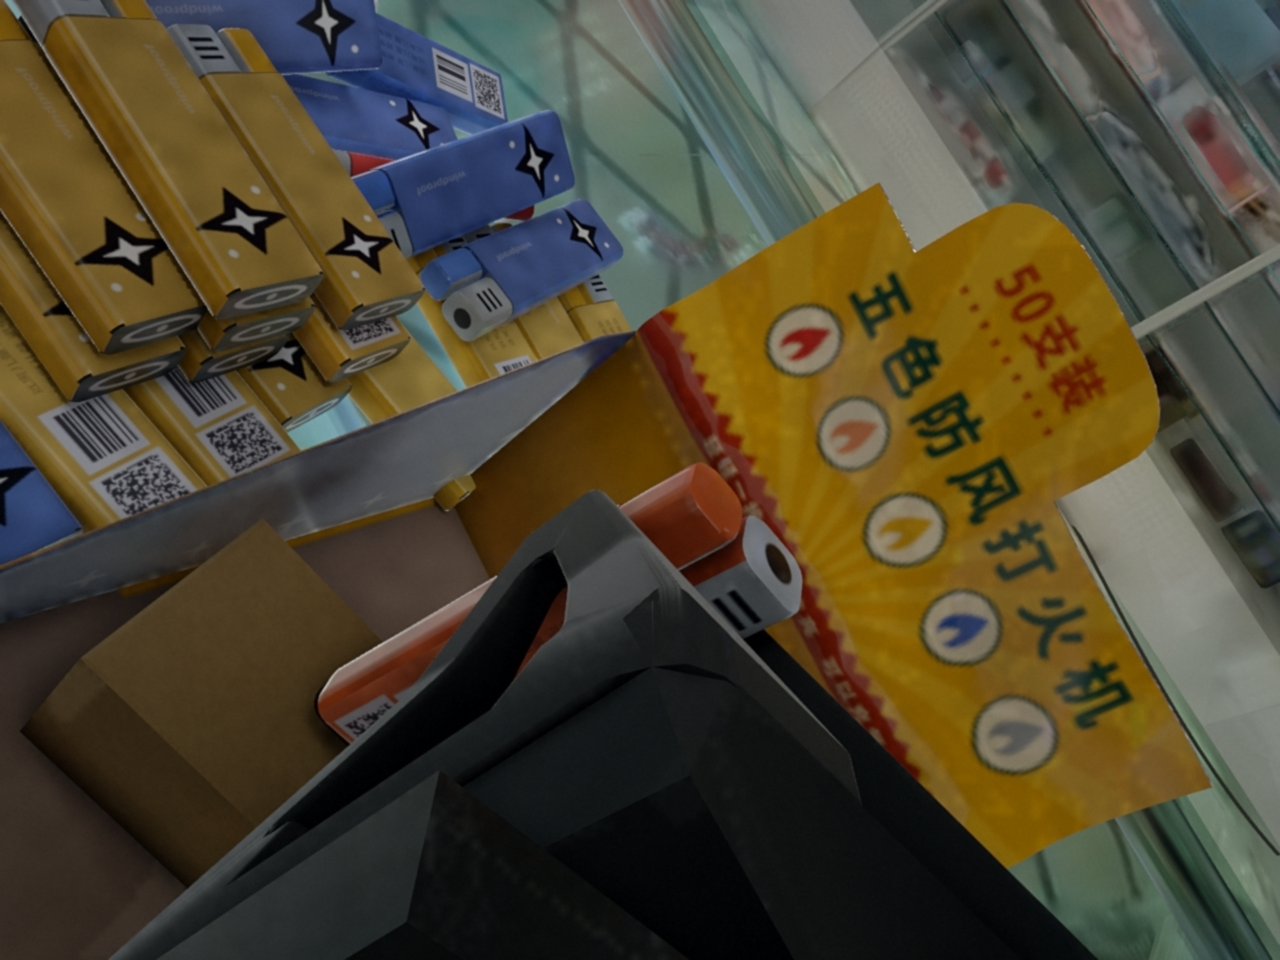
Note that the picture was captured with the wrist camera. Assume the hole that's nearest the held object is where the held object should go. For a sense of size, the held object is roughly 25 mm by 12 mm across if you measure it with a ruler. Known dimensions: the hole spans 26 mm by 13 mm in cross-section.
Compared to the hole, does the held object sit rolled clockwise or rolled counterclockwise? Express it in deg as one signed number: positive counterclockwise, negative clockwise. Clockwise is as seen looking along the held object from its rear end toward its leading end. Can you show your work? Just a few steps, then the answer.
Across its leading end, its midline runs from [324, 685] to [425, 774]
Matched to the hole, that would run from [330, 678] to [421, 781]
So it's rolled about 8° counterclockwise
So: 8
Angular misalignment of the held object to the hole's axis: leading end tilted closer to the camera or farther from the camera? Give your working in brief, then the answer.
If it were straight, the held object would be seen about 30° from end-on
It's seen about 42° from end-on
Its rear end leans 42 - 30 = 12° farther from the camera, so its leading end points closer to the camera
So: Closer
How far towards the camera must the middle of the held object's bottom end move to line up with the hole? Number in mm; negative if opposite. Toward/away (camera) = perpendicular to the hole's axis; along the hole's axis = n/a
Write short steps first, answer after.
Leading end at [376, 730], hole at [379, 730]
Gap along the axis ≈ 4.4 mm
Pushed straight in, it lands at [365, 737]
Its miss has a component of 16.1 px closer to the camera
Scale that way ≈ 5.12 px/mm
Offset = 16.1 / 5.12 = 3.1 mm
So: -3.1
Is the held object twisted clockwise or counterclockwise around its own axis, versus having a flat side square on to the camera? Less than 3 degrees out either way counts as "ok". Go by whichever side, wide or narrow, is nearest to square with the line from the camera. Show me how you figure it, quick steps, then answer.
Across its leading end, its midline runs from [324, 685] to [425, 774]
Square to the camera, that would run from [346, 666] to [407, 795]
So it's rolled about 28° counterclockwise
So: Counterclockwise
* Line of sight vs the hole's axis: 30 degrees
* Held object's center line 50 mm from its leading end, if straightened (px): [536, 636]
